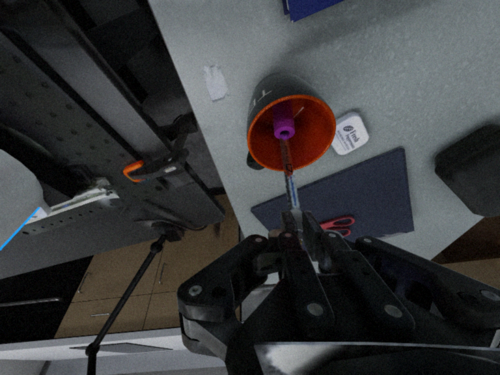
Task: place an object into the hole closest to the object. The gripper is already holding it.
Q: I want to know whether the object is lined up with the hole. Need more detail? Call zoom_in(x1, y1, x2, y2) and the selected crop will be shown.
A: zoom_in(220, 90, 320, 190)
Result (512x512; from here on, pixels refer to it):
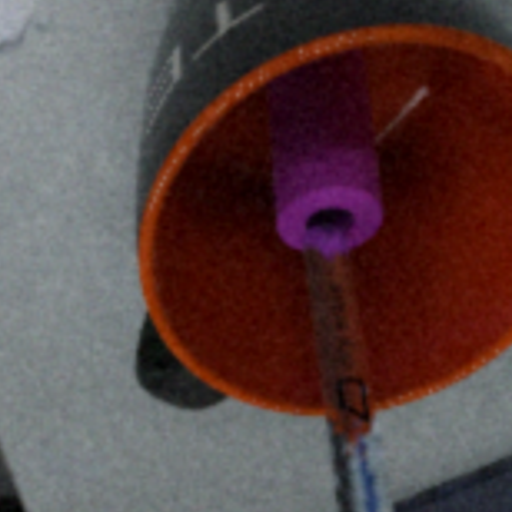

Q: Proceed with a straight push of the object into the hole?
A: No. Swing the object's tail end 2° left and 14° away from the camera, pivoting on its leading end. Shift the object 2 mm right and 2 mm toward the camera. Then push it straight in.

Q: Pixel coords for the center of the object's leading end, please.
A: (323, 238)

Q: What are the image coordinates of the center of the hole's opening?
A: (329, 222)

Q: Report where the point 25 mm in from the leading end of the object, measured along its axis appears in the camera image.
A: (335, 316)

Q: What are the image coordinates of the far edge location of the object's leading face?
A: (325, 255)

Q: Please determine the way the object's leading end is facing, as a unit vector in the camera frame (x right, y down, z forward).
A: [0.00, -0.81, 0.59]

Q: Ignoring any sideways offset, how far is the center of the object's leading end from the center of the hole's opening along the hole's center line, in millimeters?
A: 2 mm

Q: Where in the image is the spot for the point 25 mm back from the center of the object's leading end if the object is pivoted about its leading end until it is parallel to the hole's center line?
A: (332, 335)

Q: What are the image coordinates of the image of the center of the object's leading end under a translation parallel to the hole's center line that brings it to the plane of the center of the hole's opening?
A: (323, 230)
